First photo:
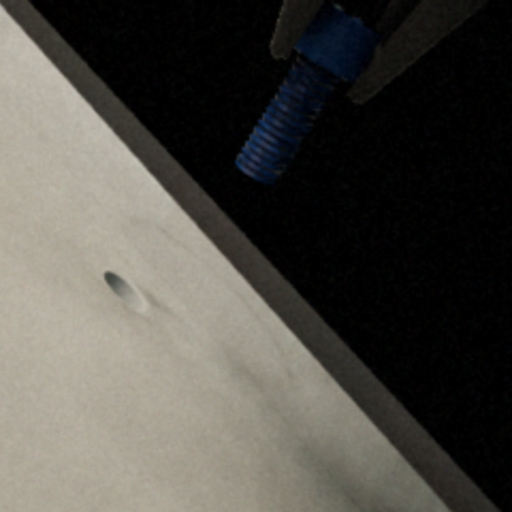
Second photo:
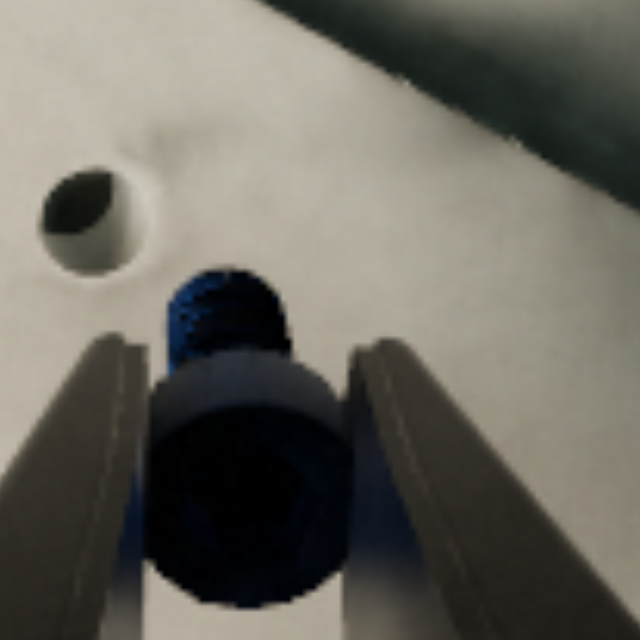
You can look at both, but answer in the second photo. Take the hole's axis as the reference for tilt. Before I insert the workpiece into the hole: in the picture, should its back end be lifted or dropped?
Lifted
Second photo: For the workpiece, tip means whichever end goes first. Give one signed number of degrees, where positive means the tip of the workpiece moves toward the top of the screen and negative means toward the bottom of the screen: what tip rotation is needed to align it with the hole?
-4.0
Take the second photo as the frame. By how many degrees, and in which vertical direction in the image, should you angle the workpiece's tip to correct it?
4.0° down
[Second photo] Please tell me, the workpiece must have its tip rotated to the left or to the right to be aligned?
To the left.
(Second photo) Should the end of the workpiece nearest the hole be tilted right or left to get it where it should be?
left
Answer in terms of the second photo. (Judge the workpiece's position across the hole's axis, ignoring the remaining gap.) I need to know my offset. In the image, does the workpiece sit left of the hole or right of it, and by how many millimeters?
Right of it, 2.6 mm
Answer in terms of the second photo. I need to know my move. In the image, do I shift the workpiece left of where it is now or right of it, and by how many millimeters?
Left of it, 2.6 mm
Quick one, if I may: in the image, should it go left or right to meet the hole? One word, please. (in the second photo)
left
